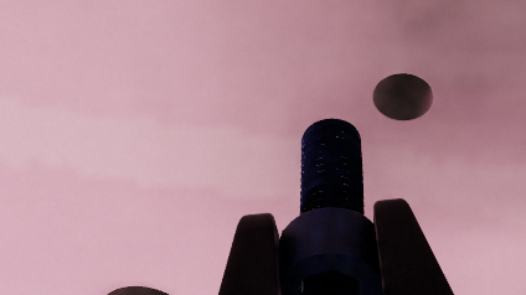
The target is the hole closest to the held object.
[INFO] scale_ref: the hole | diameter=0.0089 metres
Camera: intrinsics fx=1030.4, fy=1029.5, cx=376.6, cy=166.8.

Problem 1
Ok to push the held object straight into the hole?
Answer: No. Tilt the held object's rear end 4° left and 3° away from the camera, pivoting on its leading end. Shift the held object 10.0 mm right and 3.9 mm away from the camera. Then push it straight in.
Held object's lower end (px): [331, 139]
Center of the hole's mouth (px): [403, 97]
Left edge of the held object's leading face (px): [300, 138]
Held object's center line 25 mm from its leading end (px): [331, 269]
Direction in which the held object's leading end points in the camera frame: [-0.04, -0.65, 0.76]
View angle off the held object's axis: 39°
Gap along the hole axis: 14.9 mm
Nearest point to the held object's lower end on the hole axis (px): [400, 164]
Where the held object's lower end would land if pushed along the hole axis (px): [338, 72]
